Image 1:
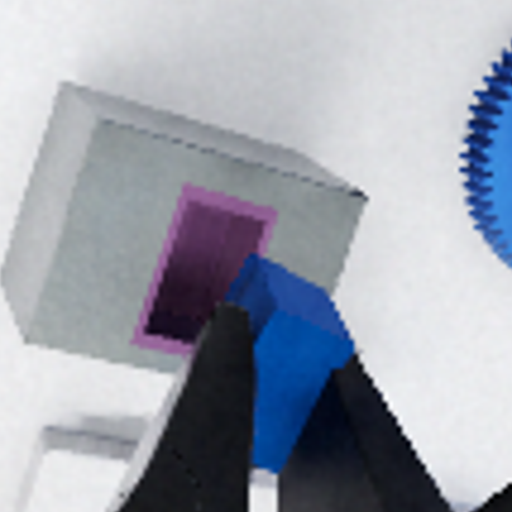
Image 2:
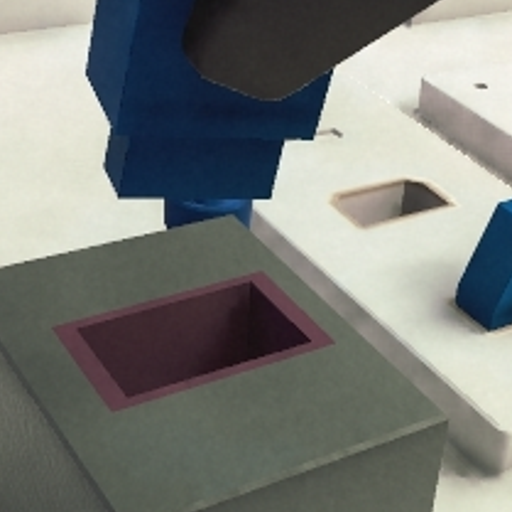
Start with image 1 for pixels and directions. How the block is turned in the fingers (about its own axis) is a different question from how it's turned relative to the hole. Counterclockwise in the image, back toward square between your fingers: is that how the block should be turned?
Yes
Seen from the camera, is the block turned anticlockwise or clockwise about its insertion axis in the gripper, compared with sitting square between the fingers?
Clockwise
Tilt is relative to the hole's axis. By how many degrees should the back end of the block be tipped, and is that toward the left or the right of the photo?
9°, toward the right.
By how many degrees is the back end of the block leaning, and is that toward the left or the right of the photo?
9°, toward the left.
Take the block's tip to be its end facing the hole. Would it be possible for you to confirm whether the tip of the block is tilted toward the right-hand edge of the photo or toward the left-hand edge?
It is tilted toward the right-hand edge.
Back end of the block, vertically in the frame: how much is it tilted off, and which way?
4°, down
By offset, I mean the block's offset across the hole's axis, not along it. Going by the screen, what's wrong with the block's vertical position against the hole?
It's high
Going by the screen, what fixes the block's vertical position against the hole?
Bring it lower
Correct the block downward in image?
Yes
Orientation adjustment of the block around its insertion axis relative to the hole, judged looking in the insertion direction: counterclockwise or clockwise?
counterclockwise
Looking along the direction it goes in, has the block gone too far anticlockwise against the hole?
No
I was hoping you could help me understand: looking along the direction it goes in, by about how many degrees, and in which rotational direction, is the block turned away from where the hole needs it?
8° clockwise
